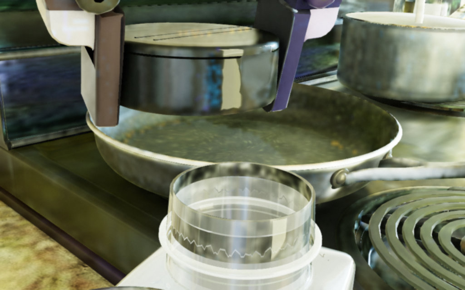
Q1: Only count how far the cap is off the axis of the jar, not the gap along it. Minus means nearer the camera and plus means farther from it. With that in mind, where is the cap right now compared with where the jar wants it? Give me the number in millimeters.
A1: +6.7 mm
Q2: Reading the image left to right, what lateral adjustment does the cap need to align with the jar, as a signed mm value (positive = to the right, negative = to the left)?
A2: +17.8 mm
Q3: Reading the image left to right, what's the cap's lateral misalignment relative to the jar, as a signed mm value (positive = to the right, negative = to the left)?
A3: -17.8 mm
